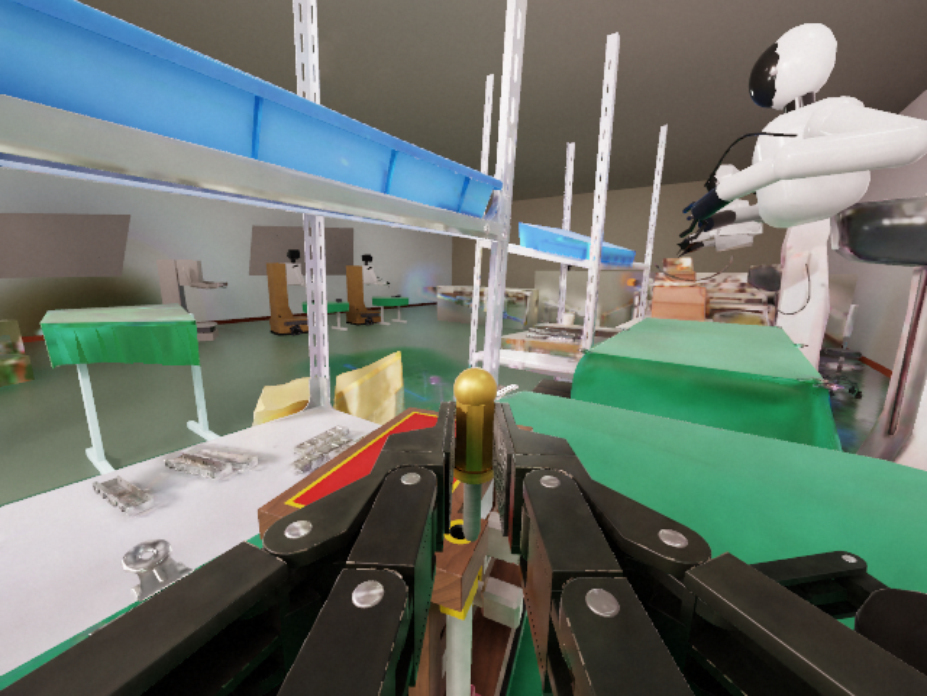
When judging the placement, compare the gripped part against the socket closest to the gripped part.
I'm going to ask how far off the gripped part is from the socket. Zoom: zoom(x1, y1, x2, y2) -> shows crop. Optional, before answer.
zoom(380, 450, 550, 620)
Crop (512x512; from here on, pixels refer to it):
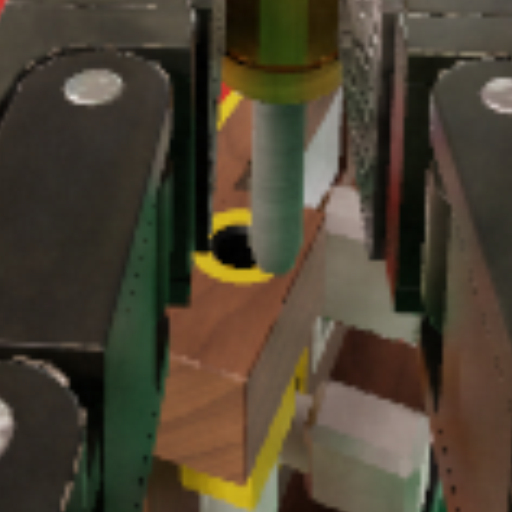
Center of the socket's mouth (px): (242, 244)
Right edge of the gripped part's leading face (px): (296, 266)
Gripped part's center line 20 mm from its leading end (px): (279, 105)
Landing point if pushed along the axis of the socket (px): (274, 300)
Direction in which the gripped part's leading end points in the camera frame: [-0.02, 0.98, 0.17]
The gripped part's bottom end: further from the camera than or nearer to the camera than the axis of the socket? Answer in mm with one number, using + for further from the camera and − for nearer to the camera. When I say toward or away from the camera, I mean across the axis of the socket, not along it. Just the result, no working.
-9.0
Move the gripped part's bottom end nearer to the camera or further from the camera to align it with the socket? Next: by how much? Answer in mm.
9.0 mm further
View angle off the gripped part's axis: 53 degrees
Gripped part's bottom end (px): (275, 265)
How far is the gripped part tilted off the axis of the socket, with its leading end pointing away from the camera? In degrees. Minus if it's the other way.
-2
